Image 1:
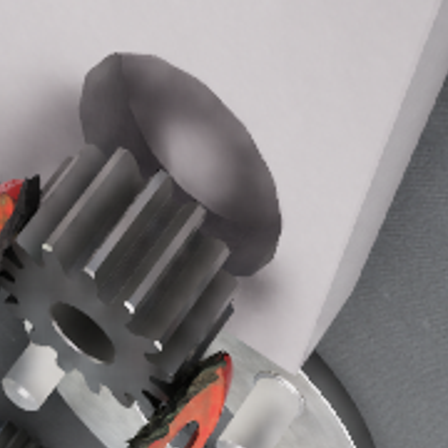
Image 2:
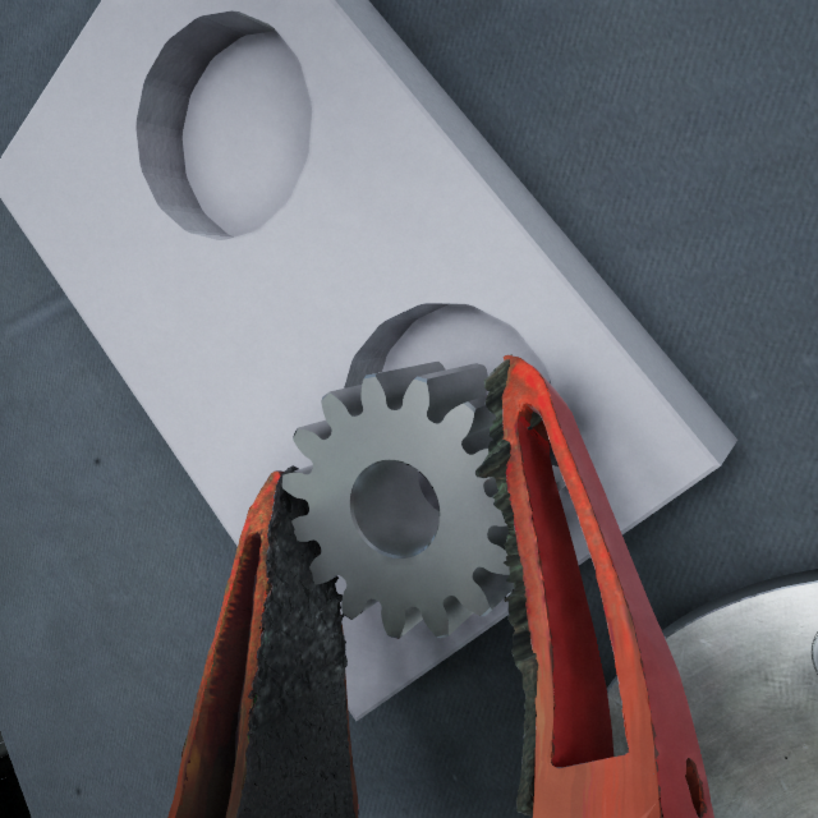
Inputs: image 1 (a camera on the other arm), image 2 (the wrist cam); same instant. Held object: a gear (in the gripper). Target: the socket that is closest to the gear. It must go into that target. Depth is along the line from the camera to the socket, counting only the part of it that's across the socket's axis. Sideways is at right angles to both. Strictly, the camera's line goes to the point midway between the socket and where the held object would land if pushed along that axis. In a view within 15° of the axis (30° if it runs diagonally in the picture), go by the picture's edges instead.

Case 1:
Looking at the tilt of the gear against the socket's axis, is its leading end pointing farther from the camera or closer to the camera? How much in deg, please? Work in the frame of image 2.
0 degrees
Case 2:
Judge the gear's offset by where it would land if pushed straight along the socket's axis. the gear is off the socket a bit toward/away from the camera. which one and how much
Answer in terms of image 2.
toward, 2.1 mm
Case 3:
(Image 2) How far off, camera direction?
2.1 mm too close to the camera.
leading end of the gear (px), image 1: (150, 242)
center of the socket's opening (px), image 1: (179, 177)
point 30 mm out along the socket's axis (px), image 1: (93, 289)
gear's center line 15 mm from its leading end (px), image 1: (110, 296)
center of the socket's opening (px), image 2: (443, 422)
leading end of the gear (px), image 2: (456, 476)
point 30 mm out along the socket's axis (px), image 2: (367, 448)
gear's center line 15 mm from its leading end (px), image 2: (421, 495)
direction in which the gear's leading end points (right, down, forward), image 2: [0.44, -0.13, 0.89]
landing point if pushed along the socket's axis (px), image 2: (473, 468)
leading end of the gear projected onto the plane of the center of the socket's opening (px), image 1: (172, 213)
